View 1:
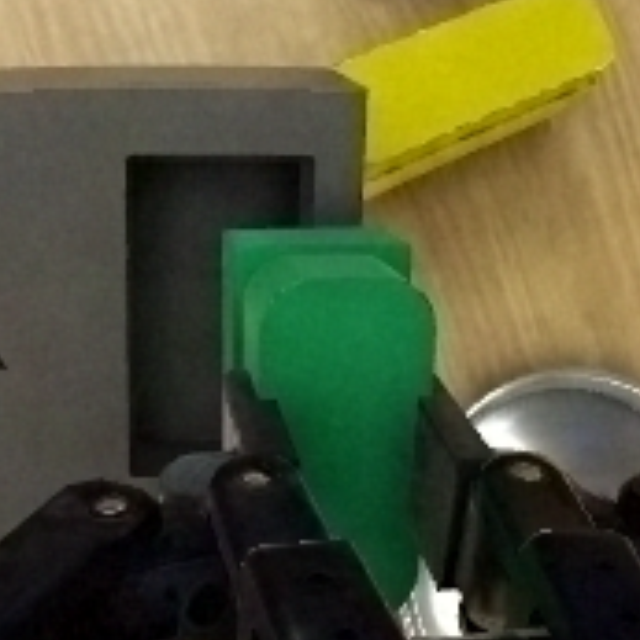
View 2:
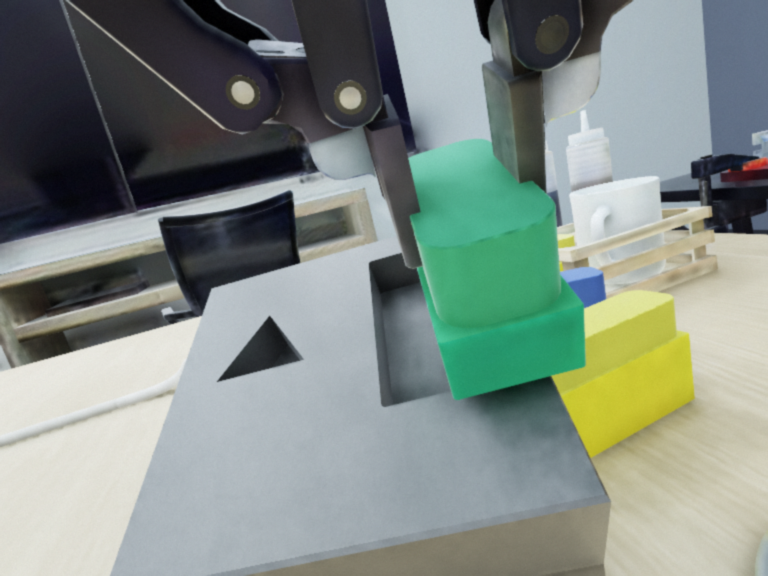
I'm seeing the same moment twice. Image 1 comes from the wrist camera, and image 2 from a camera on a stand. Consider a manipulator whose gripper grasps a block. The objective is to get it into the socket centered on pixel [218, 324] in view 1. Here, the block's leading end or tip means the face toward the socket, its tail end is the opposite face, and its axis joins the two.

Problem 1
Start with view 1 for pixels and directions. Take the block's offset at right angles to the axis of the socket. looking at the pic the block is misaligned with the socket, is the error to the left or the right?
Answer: to the right

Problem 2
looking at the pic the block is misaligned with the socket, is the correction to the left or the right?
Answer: to the left

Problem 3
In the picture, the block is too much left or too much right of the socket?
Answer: Too much right

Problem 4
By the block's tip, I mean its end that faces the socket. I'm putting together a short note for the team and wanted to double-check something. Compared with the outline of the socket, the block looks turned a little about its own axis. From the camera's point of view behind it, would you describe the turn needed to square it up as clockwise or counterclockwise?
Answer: Clockwise

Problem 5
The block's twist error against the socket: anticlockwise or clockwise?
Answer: The twist error is anticlockwise.

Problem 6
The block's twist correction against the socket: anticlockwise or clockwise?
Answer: The twist correction is clockwise.

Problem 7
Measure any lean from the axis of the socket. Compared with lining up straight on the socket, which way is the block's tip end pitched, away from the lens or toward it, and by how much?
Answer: Away from the lens, 5°

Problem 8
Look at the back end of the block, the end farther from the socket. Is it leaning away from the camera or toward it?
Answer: Toward it

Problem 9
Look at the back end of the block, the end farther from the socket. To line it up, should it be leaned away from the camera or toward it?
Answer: Away

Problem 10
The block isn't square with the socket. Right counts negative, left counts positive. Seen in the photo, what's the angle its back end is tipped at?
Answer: -2°

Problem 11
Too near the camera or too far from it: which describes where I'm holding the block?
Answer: Too far from it.

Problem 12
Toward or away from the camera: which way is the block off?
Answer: Away from the camera

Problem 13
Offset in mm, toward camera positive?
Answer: -16.0 mm
